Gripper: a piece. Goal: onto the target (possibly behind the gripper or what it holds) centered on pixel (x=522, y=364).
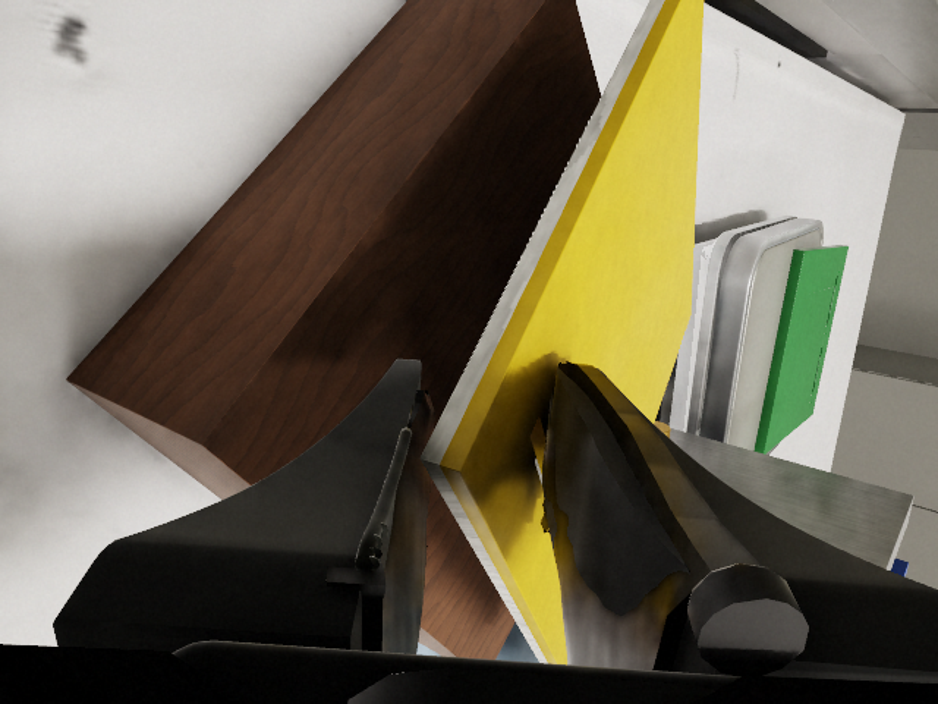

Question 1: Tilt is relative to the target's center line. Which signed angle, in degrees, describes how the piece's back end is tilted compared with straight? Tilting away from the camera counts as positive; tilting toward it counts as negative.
+11.4°
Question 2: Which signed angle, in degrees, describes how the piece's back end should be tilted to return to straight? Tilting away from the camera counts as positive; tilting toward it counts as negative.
-11.4°
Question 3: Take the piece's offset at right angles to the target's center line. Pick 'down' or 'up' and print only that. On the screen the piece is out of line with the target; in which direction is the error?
up
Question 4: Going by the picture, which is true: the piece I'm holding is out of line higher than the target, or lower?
higher
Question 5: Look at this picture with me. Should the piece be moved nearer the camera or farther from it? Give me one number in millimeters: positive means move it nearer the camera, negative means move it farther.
-6.1 mm
